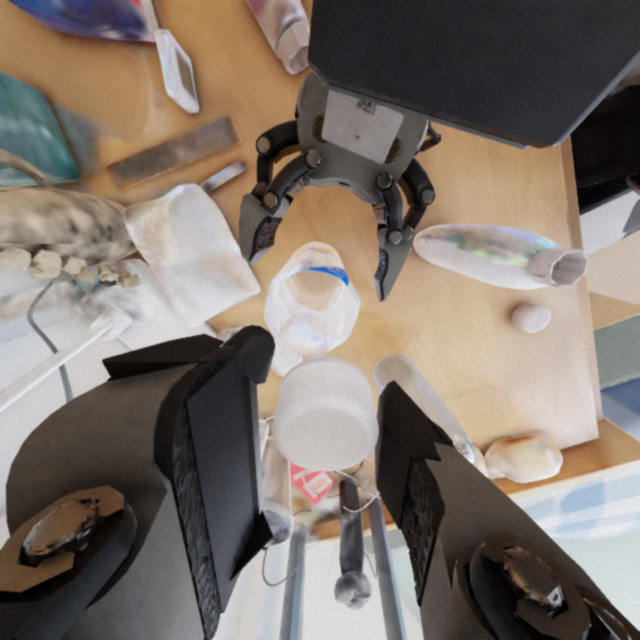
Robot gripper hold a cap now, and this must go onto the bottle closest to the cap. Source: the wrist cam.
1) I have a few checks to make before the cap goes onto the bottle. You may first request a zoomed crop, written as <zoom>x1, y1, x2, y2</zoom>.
<zoom>220, 270, 410, 460</zoom>
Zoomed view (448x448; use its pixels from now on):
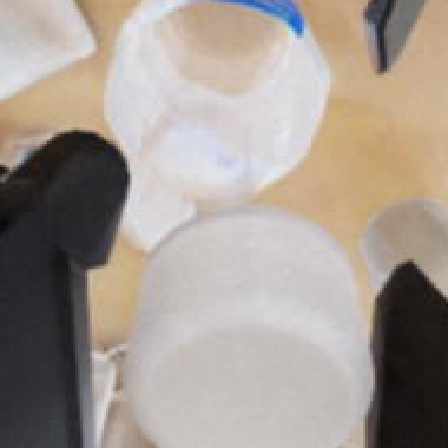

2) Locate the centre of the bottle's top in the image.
(195, 176)

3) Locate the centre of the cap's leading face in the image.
(247, 291)

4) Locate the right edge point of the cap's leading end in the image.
(354, 298)

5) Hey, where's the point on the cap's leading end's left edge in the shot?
(140, 285)

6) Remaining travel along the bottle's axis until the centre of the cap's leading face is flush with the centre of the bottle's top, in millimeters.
34.5 mm

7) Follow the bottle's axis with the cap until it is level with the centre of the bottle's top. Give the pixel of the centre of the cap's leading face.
(245, 176)

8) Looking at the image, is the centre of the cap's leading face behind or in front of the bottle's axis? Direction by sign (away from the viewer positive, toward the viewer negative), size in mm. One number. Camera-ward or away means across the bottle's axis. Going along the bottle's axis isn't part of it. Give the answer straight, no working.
-0.8

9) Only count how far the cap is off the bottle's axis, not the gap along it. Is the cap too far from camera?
No

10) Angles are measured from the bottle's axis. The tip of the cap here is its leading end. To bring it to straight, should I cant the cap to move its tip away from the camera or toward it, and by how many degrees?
Tip away from the camera, 4°

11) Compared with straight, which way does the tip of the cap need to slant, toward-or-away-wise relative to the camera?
Away from the camera
